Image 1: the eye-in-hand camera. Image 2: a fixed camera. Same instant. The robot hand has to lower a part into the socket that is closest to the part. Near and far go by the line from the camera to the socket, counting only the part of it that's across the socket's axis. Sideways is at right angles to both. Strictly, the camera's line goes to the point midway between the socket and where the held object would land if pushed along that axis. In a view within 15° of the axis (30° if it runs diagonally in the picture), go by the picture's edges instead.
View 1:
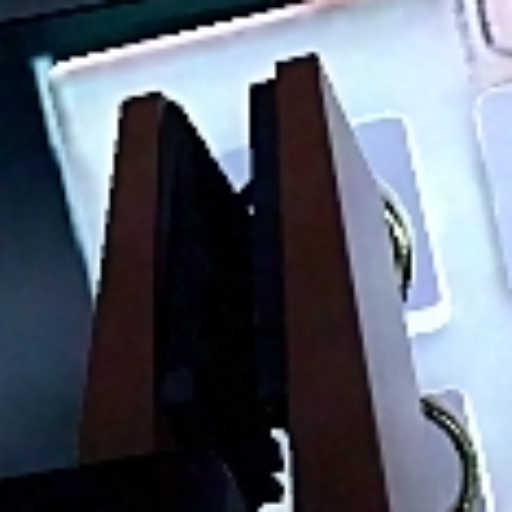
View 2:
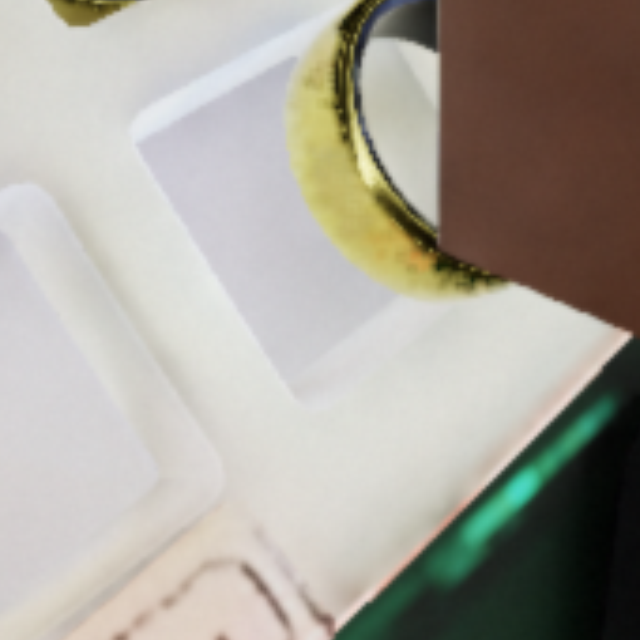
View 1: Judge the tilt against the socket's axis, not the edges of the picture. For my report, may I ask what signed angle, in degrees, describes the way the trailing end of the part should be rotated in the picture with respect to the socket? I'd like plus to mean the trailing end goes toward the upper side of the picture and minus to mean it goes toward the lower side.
+5°
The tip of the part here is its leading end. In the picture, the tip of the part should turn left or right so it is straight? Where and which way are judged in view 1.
left
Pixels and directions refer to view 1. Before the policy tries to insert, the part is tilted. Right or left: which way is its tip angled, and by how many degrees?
Right, 5 degrees
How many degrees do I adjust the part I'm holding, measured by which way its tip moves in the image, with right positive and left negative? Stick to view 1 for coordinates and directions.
-5°
